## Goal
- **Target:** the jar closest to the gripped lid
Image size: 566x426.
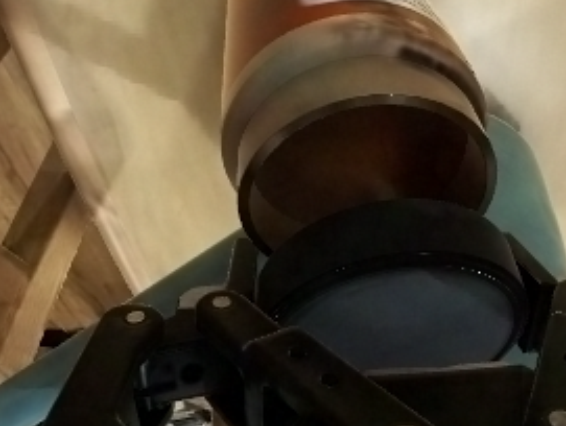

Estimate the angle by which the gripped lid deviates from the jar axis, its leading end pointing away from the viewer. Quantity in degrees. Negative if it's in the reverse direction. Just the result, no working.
4

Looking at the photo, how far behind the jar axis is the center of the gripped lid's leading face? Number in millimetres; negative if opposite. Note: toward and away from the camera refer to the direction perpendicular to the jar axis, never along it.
30

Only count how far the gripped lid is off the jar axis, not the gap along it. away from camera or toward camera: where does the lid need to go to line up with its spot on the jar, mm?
toward camera, 30 mm
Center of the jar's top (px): [370, 203]
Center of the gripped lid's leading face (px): [386, 295]
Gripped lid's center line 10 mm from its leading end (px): [391, 324]
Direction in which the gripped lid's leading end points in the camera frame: [0.00, -0.70, 0.71]
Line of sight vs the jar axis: 48°
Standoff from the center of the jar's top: 8 mm
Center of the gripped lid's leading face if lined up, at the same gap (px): [376, 228]
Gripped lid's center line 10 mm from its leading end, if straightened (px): [392, 325]
